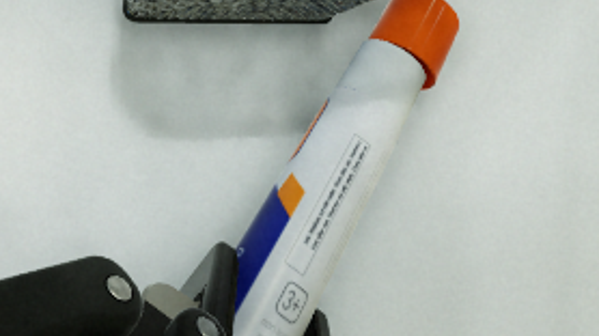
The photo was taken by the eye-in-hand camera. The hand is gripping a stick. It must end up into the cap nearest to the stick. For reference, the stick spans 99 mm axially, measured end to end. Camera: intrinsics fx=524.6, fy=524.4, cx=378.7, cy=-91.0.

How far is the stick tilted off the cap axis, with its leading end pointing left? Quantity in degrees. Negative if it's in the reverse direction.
-1.7
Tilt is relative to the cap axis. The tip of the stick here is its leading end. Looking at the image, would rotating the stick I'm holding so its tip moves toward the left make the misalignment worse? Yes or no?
No
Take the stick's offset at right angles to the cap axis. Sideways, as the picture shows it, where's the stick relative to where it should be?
Too far left
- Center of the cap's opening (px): [398, 66]
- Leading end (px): [392, 63]
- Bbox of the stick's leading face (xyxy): [360, 39, 425, 86]
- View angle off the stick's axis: 63.9°
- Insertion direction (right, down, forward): [0.44, -0.64, 0.64]
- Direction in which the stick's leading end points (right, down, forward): [0.46, -0.62, 0.63]
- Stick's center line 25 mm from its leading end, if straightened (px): [358, 129]
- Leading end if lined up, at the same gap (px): [397, 67]
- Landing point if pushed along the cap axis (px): [393, 62]
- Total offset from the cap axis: 2.4 mm
